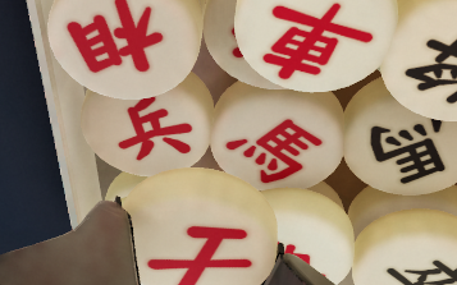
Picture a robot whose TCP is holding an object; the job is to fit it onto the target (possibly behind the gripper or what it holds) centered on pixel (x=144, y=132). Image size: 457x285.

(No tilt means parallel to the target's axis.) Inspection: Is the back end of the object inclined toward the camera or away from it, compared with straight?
The back end is inclined 2° away from the camera.
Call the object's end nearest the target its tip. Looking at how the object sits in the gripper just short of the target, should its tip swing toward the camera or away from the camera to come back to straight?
Its tip should swing 2° away from the camera.
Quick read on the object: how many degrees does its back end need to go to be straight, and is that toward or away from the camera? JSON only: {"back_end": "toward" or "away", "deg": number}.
{"back_end": "toward", "deg": 2}
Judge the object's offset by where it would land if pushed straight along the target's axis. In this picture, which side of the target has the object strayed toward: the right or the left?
It has strayed toward the right.
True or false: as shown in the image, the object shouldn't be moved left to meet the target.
False
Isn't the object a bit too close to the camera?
Yes
